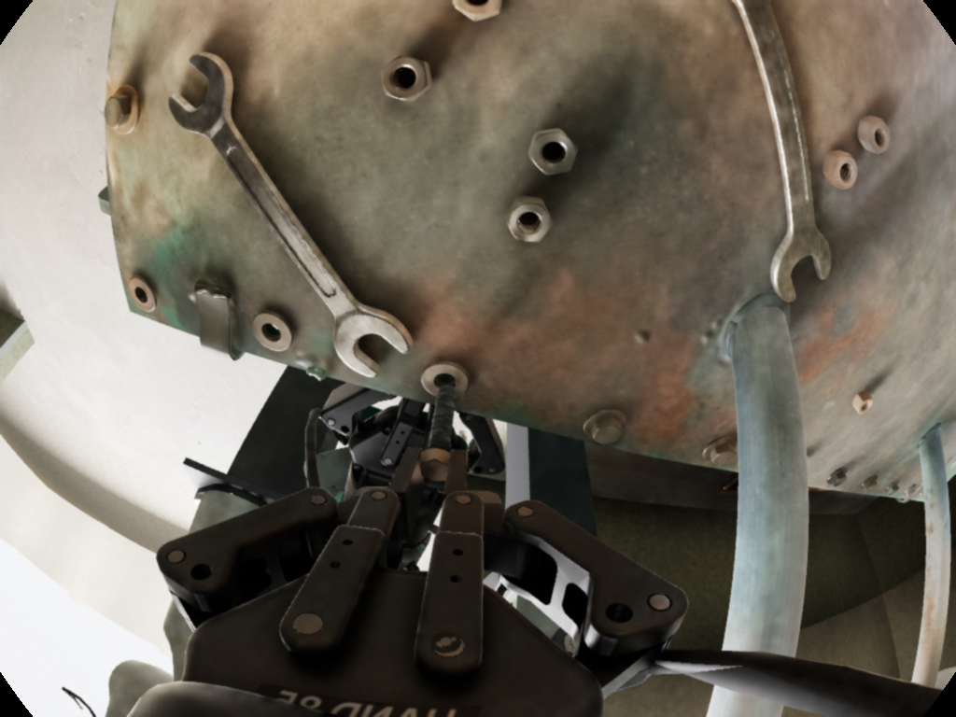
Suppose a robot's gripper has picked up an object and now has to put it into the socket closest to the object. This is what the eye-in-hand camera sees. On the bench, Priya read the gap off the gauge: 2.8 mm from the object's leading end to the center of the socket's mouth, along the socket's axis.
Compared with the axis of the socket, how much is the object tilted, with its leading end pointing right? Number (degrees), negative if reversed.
-1

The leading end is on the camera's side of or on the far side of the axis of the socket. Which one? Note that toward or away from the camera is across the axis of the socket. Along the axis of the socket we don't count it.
Far side

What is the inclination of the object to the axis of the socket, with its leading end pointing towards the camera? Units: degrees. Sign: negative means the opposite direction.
1
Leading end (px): [447, 390]
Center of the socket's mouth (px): [445, 381]
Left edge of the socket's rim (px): [433, 379]
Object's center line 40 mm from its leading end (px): [437, 458]
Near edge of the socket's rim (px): [446, 373]
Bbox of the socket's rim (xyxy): [433, 372, 456, 390]
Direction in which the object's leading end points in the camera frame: [0.05, -0.64, 0.77]
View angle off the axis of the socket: 43 deg
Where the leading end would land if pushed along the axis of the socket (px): [448, 386]
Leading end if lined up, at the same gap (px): [444, 385]
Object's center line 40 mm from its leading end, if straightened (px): [435, 457]
